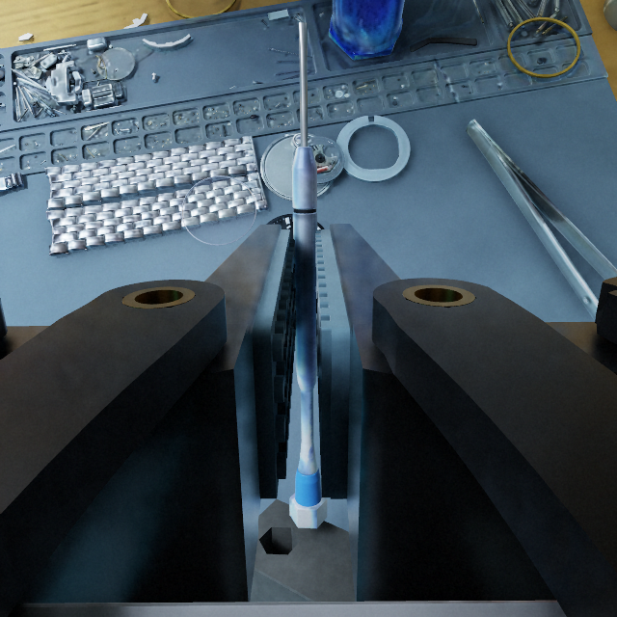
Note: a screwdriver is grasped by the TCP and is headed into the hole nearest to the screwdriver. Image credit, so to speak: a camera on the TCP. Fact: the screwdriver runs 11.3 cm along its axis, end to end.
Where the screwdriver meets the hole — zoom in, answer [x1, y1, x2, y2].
[200, 370, 420, 590]
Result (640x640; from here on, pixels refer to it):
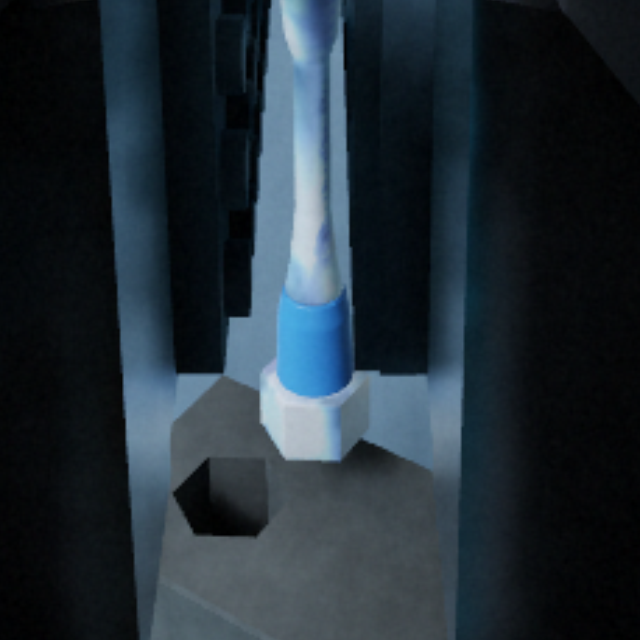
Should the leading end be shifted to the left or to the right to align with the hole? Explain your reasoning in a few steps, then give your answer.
Leading end at (315,428), hole at (231,495)
Gap along the axis ≈ 4.6 mm
Pushed straight in, it lands at (316,469)
Its miss has a component of 86.4 px to the right
Scale that way ≈ 11.32 px/mm
Offset = 86.4 / 11.32 = 7.6 mm
So: left
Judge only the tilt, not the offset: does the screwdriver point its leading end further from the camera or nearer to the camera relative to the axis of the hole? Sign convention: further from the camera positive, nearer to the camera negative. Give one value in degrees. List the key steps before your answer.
If it were straight, the screwdriver would be seen about 49° from end-on
It's seen about 49° from end-on
Its back end leans 49 - 49 = 0°
So: 0
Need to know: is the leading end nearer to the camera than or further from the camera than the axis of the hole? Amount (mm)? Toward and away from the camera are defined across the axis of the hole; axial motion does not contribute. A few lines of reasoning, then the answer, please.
Leading end at (315,428), hole at (231,495)
Gap along the axis ≈ 4.6 mm
Pushed straight in, it lands at (316,469)
Its miss has a component of 20.8 px further from the camera
Scale that way ≈ 8.49 px/mm
Offset = 20.8 / 8.49 = 2.4 mm
So: 2.4 mm further
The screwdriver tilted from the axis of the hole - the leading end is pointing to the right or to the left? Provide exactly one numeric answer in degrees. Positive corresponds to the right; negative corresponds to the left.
-1
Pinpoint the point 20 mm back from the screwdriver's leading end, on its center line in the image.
(313,232)
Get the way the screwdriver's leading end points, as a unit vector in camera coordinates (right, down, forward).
[0.01, 0.95, 0.32]
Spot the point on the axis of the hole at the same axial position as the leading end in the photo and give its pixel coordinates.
(229,453)
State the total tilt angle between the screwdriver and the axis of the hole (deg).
1
